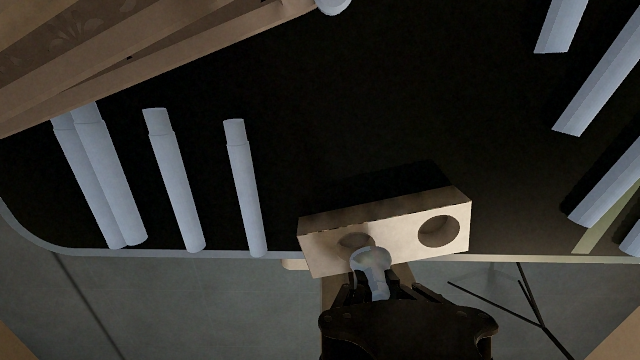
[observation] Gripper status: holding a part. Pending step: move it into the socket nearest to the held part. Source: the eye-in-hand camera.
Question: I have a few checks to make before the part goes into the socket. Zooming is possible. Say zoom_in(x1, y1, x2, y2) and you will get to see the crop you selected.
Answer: zoom_in(280, 180, 410, 310)
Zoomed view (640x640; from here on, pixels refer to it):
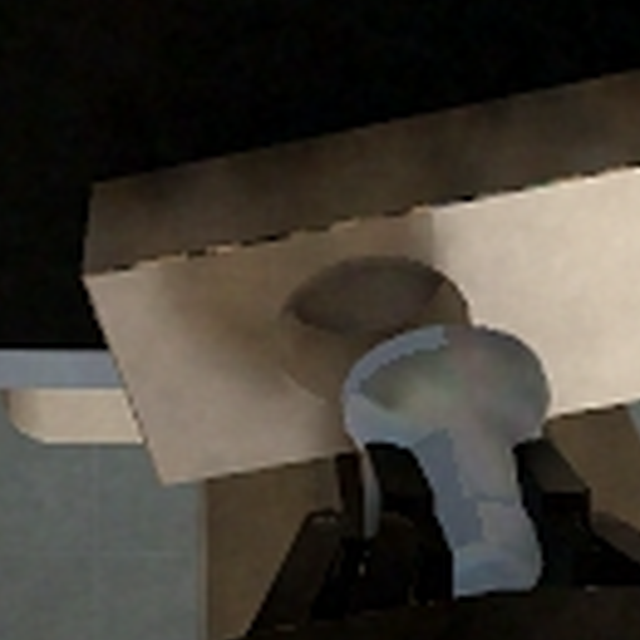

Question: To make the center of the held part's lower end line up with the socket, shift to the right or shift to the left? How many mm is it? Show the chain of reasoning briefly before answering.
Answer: Leading end at [443, 390], socket at [372, 333]
Gap along the axis ≈ 16.6 mm
Pushed straight in, it lands at [424, 322]
Its miss has a component of 52.9 px to the right
Scale that way ≈ 5.34 px/mm
Offset = 52.9 / 5.34 = 9.9 mm
Answer: 9.9 mm left

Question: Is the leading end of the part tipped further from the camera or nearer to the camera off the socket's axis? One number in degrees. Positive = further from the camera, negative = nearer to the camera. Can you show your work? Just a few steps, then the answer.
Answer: Leading end at [443, 390]
30 mm back along its center line: [482, 560]
If it were straight, that would be at [485, 542]
The difference has a component of 19.2 px further from the camera
At about 4.41 px/mm, that's 19.2 / 4.41 = 4.4 mm
Its tail end leans asin(4.4 / 30) = 8° that way, so its leading end points nearer to the camera
Answer: -8

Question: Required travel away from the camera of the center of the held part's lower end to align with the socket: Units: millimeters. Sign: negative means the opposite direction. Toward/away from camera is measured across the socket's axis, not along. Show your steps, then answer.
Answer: Leading end at [443, 390], socket at [372, 333]
Gap along the axis ≈ 16.6 mm
Pushed straight in, it lands at [424, 322]
Its miss has a component of 0.1 px nearer to the camera
Scale that way ≈ 4.02 px/mm
Offset = 0.1 / 4.02 = 0.0 mm
Answer: 0.0
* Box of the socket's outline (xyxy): [274, 256, 471, 405]
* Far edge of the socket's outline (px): [390, 403]
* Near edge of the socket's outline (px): [352, 258]
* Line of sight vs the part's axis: 55°
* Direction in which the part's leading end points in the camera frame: [-0.02, -0.57, 0.82]
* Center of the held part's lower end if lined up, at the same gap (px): [387, 401]
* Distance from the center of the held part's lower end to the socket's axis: 9.9 mm
